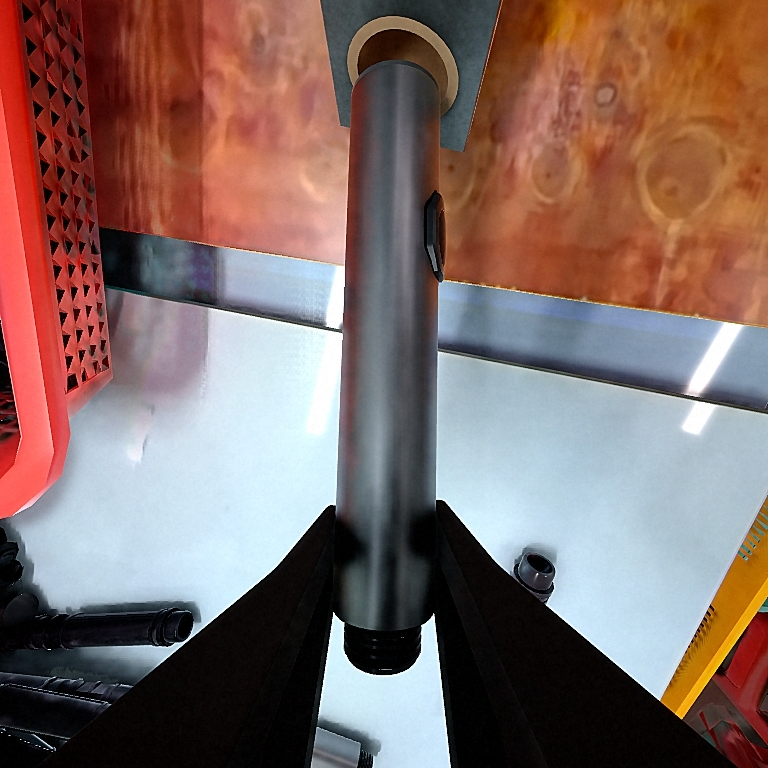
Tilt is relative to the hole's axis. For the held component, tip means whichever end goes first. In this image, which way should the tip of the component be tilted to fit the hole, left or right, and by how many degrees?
Right, 13 degrees

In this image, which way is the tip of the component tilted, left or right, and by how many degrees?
Left, 13 degrees

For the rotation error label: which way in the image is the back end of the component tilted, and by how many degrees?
Right, 13°
